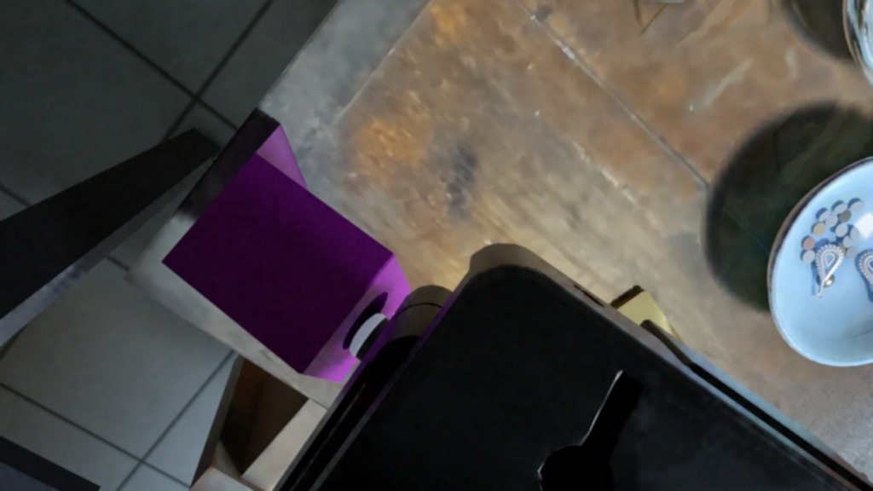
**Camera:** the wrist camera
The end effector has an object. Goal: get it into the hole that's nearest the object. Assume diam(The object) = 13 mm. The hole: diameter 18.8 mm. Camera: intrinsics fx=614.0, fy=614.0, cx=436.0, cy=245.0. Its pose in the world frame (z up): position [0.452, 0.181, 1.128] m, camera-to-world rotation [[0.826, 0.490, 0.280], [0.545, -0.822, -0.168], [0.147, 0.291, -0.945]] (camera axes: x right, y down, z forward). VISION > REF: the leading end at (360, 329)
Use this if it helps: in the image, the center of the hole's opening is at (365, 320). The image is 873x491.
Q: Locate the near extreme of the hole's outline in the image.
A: (359, 315)
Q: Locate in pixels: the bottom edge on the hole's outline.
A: (343, 349)
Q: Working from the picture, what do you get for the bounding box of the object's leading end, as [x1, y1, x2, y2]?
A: [345, 310, 375, 347]
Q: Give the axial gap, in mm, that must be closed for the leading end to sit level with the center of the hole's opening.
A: 1.3 mm
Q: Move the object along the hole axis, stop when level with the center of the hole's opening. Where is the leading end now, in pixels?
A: (356, 326)
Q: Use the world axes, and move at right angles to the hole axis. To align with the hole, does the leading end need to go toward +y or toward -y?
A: +y
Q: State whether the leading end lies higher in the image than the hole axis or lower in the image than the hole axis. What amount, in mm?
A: lower, 2.5 mm
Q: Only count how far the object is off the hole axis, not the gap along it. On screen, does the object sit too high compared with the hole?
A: No
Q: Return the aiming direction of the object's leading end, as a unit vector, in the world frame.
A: [-0.91, 0.02, -0.41]
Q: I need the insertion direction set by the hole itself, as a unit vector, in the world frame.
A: [-0.88, 0.00, -0.47]
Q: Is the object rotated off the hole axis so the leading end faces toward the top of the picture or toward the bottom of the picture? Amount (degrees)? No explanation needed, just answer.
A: 0°
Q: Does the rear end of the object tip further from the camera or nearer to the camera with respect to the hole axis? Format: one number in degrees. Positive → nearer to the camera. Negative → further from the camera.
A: -4
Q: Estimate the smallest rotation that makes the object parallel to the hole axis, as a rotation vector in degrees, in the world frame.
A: [-1, -4, 1]
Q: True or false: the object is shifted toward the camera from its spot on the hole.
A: True
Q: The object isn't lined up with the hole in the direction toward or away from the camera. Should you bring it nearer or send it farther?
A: Farther
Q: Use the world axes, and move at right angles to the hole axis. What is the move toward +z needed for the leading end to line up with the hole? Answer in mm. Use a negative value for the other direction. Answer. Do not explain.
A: -4.6
